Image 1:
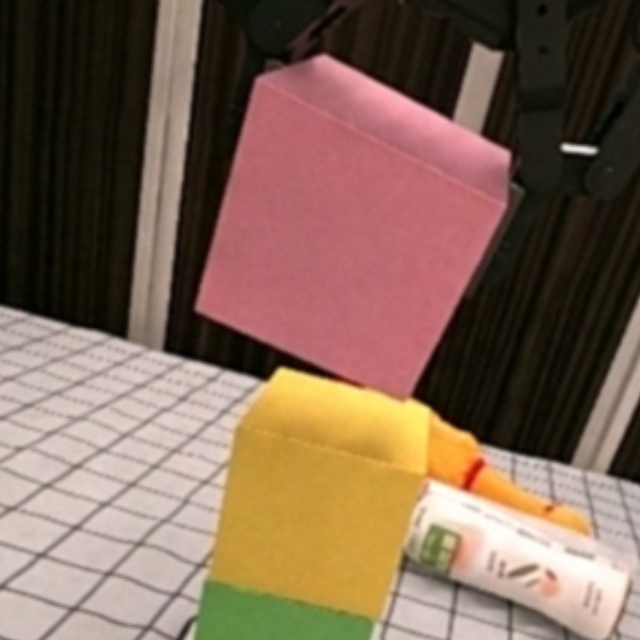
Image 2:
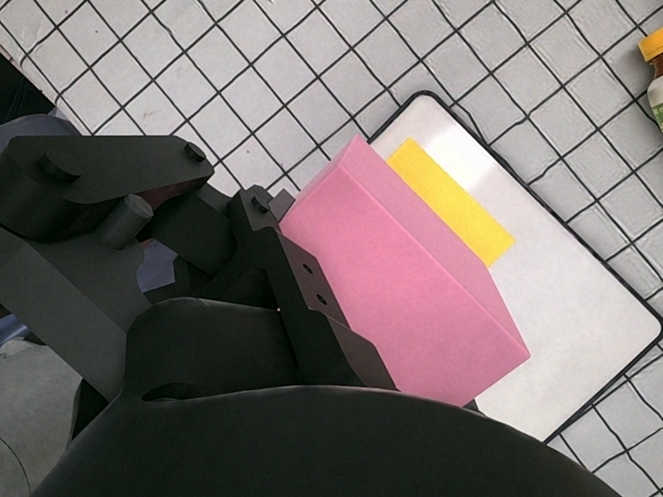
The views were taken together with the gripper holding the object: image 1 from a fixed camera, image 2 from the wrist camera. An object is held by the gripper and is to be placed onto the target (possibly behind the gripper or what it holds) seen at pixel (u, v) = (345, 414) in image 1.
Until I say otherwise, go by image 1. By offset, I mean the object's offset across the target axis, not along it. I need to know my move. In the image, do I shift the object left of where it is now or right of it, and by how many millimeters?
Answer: Right of it, 15 mm

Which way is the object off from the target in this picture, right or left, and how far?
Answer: Left, 15 mm

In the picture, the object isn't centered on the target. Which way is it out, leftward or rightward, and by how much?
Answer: Leftward, 15 mm

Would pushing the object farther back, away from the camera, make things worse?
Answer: No

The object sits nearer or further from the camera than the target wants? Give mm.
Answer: Nearer, 20 mm.

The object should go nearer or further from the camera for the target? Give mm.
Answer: Further, 20 mm.

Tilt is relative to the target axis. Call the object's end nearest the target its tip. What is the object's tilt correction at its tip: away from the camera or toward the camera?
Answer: The tip needs 13° toward the camera.

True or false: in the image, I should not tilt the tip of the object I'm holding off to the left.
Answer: True

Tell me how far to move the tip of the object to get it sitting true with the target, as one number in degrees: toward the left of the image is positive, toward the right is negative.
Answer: -8°

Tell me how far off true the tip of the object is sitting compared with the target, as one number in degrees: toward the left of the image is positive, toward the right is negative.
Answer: 8°
